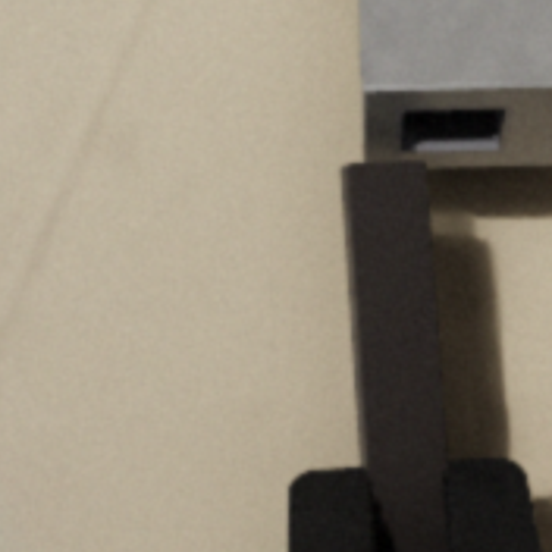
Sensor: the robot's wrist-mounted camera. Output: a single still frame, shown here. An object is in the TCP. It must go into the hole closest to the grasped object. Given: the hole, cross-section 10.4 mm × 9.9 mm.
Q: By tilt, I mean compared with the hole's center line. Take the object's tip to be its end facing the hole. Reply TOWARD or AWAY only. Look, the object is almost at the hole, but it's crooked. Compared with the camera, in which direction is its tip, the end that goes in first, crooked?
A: TOWARD
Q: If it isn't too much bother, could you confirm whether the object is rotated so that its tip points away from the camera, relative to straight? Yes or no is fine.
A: No
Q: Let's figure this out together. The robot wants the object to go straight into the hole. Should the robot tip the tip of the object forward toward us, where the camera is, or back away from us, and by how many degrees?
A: Back away from us, 21 degrees.
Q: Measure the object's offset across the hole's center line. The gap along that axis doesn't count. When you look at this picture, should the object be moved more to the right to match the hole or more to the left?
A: right
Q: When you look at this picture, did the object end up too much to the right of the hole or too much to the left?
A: left
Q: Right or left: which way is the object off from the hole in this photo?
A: It's off to the left.
